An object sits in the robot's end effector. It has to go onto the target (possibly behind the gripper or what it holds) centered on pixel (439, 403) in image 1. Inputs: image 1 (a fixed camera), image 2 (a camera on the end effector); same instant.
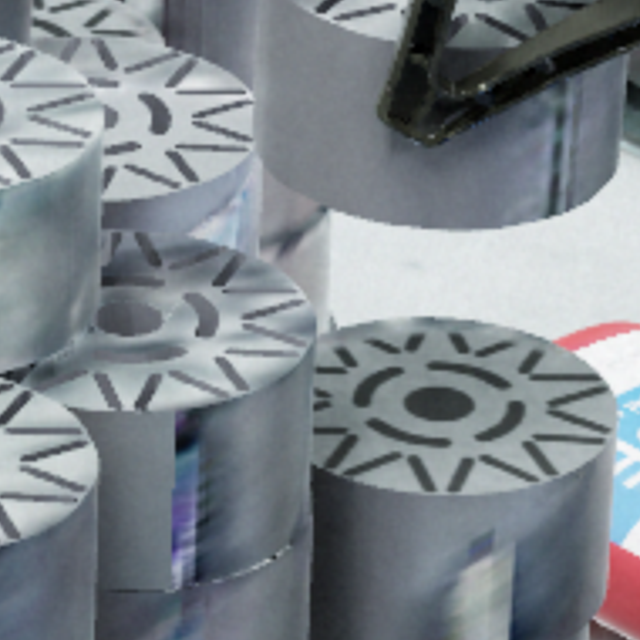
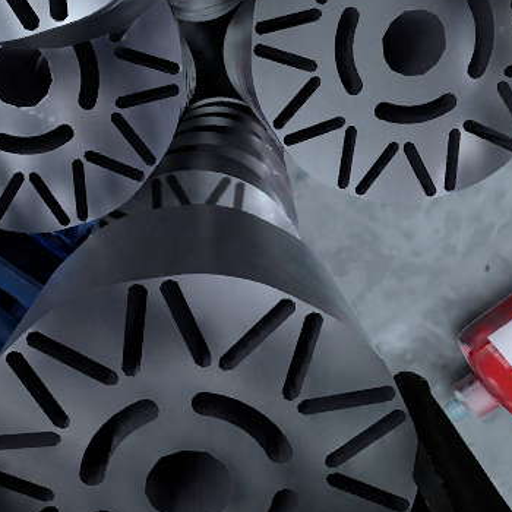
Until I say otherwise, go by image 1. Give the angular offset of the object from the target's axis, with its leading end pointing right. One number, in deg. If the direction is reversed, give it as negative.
-1
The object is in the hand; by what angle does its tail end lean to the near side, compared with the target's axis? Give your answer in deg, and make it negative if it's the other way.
0
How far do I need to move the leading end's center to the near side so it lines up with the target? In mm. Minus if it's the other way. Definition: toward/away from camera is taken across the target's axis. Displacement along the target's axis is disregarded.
0
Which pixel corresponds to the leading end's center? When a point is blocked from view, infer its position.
(435, 143)
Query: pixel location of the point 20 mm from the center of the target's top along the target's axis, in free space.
(443, 319)
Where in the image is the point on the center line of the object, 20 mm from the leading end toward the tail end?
(442, 55)
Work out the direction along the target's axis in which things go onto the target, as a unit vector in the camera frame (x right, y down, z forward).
[-0.05, 0.87, 0.48]
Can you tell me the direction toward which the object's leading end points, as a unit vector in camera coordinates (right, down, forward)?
[-0.07, 0.87, 0.48]
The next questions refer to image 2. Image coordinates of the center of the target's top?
(194, 282)
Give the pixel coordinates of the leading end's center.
(193, 362)
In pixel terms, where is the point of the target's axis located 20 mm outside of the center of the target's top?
(193, 306)
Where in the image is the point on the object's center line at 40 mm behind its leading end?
(189, 484)
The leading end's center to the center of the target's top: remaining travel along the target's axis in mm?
60 mm
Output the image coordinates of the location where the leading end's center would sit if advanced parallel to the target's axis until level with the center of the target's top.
(196, 272)
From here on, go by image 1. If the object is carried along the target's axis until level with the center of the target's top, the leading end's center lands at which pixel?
(422, 402)
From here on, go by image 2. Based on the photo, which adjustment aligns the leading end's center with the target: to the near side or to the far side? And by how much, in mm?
far side, 3 mm
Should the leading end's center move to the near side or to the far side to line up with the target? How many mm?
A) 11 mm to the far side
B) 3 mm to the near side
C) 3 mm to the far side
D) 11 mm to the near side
C
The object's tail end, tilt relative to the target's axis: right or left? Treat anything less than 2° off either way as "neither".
neither
